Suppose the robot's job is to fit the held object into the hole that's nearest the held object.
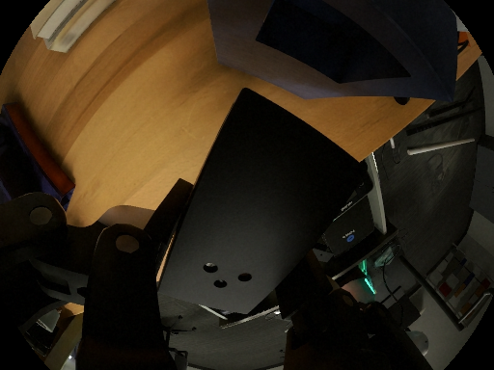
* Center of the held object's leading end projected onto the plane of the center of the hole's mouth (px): x=323, y=47
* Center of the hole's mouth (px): x=323, y=47

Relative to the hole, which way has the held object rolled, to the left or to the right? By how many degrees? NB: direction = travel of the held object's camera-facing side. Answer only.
0°
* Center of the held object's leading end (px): x=293, y=123

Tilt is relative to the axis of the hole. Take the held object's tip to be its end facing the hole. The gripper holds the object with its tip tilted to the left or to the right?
The tip is tilted to the right.

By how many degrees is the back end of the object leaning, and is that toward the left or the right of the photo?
7°, toward the left.

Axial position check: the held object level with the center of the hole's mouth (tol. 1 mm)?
No
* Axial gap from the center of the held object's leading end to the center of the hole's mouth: 3.41 cm
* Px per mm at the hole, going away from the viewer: 1.1

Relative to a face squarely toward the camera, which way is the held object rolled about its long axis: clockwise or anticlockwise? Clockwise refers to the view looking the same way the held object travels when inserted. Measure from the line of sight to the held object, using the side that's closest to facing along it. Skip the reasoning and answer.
Clockwise
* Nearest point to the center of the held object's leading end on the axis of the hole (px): x=293, y=123

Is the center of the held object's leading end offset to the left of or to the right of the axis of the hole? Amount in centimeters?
Right, 0.01 cm
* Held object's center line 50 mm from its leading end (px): x=231, y=227
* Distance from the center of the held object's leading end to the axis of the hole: 0.08 cm
